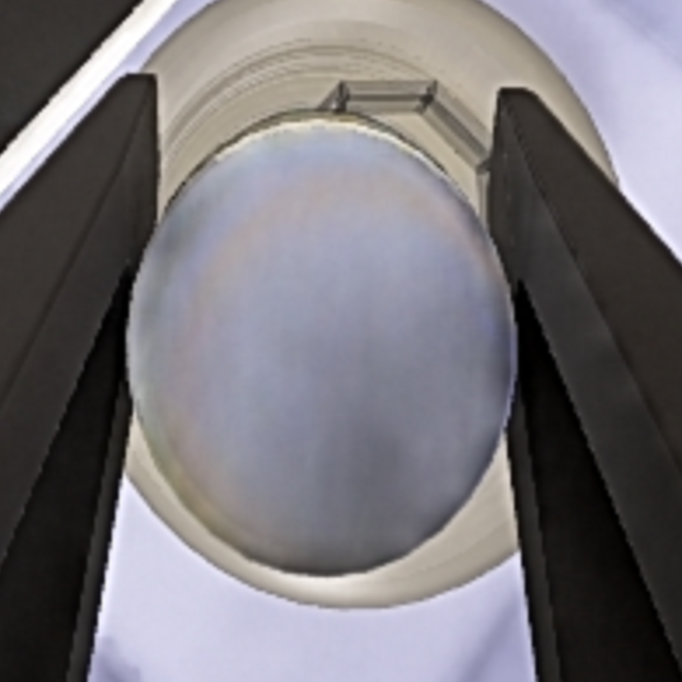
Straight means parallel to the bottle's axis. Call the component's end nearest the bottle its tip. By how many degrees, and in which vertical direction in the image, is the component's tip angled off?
4° up
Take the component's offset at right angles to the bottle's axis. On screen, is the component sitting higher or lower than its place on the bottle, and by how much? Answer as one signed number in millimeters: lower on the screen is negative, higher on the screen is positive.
-8.9 mm
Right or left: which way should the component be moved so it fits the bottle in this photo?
right
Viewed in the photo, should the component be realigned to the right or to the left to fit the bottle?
Right
